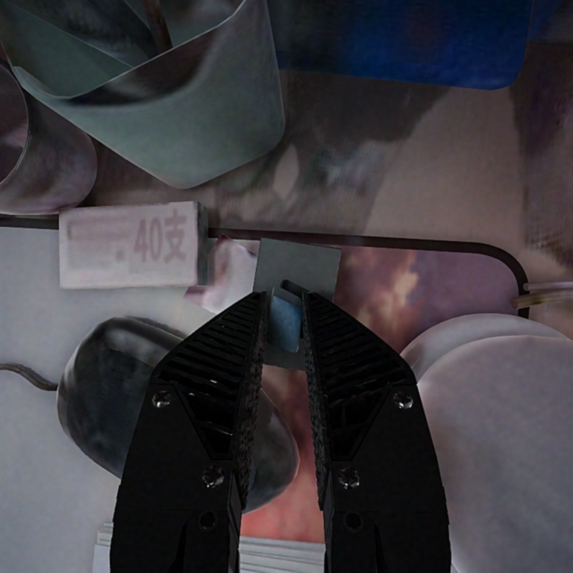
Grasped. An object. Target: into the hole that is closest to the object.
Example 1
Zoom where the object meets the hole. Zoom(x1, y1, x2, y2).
zoom(230, 230, 360, 360)
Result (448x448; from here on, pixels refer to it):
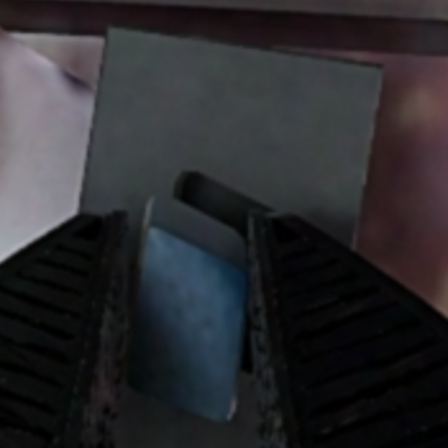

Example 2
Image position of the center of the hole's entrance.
(228, 280)

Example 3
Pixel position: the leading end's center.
(190, 283)

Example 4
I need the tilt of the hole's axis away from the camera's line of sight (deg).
6

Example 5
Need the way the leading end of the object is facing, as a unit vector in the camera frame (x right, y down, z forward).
[0.01, -0.23, 0.97]

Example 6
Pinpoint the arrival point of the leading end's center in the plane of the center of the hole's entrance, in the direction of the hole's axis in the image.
(196, 278)

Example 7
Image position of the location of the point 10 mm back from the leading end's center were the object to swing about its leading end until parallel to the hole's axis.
(182, 290)

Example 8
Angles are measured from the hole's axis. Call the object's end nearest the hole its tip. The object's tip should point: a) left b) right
b

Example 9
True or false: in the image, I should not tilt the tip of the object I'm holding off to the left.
True

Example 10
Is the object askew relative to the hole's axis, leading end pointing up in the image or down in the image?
up

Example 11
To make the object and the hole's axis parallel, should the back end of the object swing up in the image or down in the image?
up
